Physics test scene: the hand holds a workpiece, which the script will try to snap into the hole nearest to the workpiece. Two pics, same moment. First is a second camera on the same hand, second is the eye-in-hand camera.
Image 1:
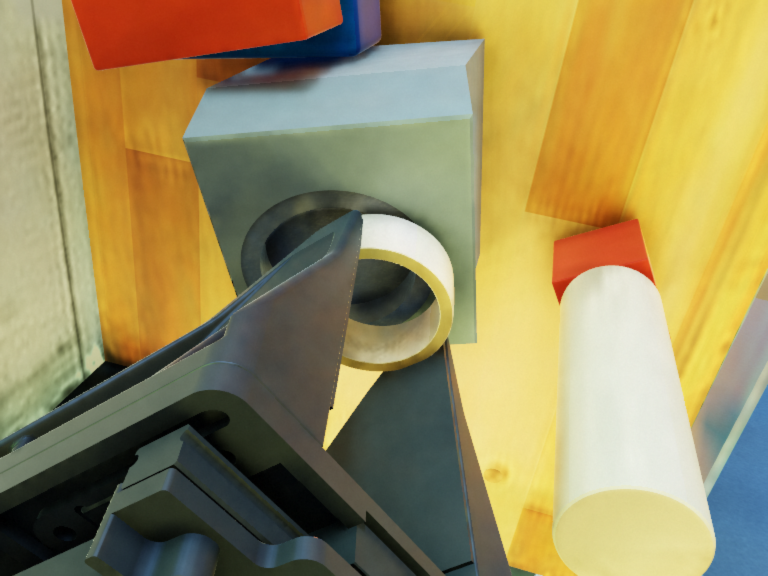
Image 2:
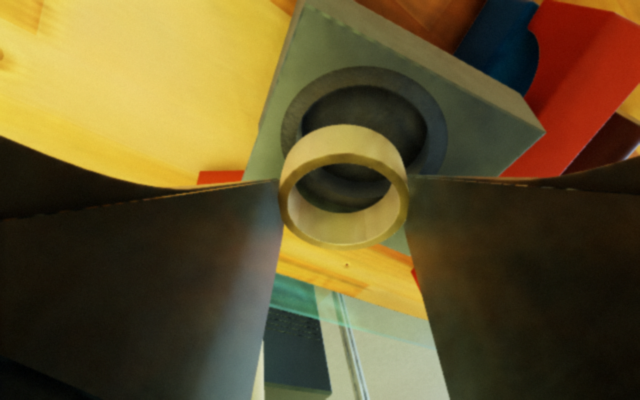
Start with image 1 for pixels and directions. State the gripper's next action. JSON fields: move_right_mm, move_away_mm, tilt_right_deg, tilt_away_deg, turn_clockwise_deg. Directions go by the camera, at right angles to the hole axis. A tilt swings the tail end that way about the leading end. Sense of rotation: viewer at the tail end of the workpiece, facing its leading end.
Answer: {"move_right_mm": -10.8, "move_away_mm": 1.5, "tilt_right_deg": 4, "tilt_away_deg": 5, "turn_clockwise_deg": 0}
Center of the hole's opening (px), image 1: (338, 271)
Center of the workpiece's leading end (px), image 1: (378, 278)
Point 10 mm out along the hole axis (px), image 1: (335, 296)
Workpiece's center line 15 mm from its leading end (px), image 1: (372, 314)
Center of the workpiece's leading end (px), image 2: (342, 177)
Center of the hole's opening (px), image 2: (360, 149)
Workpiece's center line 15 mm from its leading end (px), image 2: (343, 208)
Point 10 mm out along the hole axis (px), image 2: (358, 168)
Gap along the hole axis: 0.30 cm
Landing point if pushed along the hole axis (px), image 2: (343, 172)
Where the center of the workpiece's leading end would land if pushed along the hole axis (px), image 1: (378, 270)
